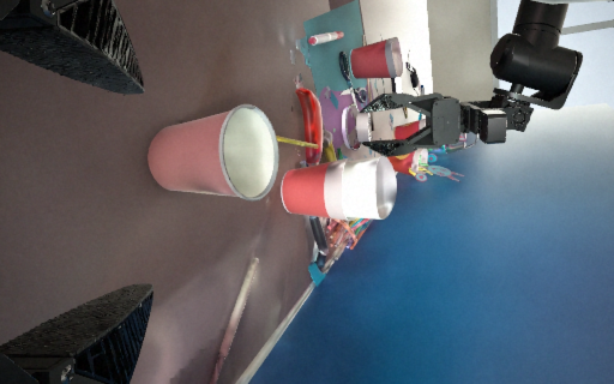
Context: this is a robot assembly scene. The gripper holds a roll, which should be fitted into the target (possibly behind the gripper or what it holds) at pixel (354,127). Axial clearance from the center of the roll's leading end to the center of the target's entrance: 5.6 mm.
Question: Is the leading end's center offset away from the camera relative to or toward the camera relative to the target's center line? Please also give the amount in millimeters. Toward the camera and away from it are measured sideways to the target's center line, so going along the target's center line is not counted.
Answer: Can't tell exactly from this view: somewhere between 1 mm toward and 27 mm away. I'd look again from closer, or from another side.

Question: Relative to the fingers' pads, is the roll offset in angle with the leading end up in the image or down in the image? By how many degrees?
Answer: 0°

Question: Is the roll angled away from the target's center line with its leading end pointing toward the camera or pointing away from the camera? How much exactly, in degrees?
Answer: 11° toward

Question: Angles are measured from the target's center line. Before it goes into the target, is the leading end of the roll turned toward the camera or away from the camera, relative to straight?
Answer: toward

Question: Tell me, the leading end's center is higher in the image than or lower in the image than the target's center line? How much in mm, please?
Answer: 1 mm lower

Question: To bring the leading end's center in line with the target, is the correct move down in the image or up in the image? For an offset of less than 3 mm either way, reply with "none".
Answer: none
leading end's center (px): (358, 127)
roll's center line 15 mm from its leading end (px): (366, 127)
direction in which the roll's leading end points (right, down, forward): [-0.97, 0.02, 0.25]
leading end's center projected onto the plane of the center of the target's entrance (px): (355, 127)
